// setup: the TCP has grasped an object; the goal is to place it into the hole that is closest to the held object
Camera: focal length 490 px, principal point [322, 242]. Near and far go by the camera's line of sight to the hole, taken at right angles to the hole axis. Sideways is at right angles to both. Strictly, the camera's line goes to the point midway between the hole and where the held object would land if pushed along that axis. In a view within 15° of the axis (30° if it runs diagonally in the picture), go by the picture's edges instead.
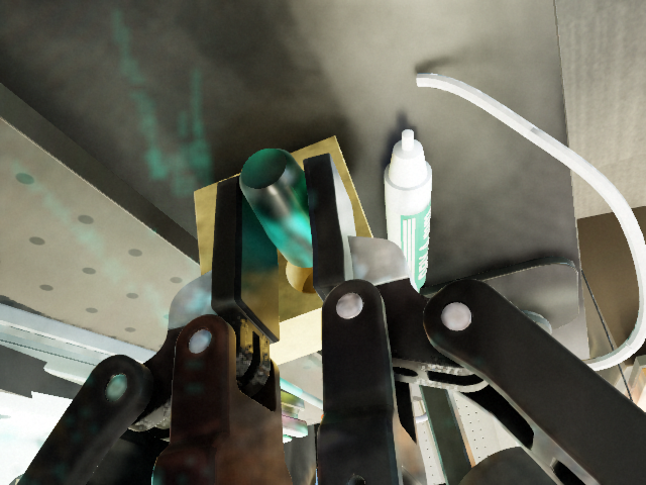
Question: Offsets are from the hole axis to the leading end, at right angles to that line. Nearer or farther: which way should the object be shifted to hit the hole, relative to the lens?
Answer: Nearer
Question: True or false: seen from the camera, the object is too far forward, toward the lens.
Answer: False
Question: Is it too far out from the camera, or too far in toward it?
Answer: Too far out from the camera, 2 mm.
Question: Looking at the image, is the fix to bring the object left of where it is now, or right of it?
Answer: The fix is to bring it left.
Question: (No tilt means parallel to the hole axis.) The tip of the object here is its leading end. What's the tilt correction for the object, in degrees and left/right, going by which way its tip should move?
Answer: 4° left
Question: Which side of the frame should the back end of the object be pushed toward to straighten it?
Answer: Right
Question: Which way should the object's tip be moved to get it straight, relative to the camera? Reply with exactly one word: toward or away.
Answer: toward
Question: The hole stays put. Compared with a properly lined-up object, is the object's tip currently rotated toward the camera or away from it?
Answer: The tip is rotated 4° away from the camera.
